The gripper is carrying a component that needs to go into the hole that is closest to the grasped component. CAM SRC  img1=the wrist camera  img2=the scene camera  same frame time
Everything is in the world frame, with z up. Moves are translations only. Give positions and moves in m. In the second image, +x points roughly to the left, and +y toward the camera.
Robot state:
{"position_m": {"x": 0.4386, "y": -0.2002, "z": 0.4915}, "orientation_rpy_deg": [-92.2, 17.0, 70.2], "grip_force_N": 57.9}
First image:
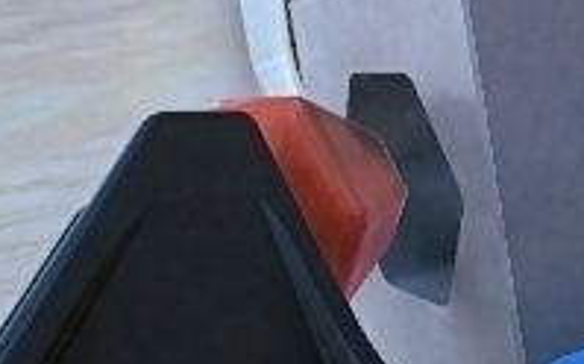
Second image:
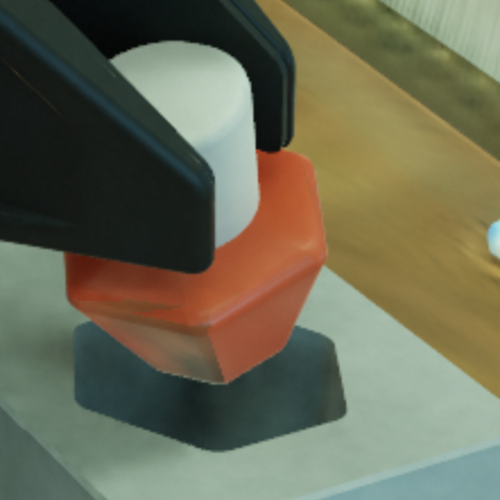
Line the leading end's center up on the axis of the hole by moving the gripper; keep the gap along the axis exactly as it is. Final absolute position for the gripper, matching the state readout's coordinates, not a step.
{"x": 0.4392, "y": -0.2004, "z": 0.4915}
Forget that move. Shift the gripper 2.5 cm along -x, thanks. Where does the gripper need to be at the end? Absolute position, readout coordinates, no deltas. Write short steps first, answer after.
Now at {"x": 0.4386, "y": -0.2002, "z": 0.4915}
Move by {"x": -0.0250, "y": 0.0000, "z": 0.0000}
x: 0.4386 - 0.0250 = 0.4136
y: -0.2002 + 0.0000 = -0.2002
z: 0.4915 + 0.0000 = 0.4915
So: {"x": 0.4136, "y": -0.2002, "z": 0.4915}
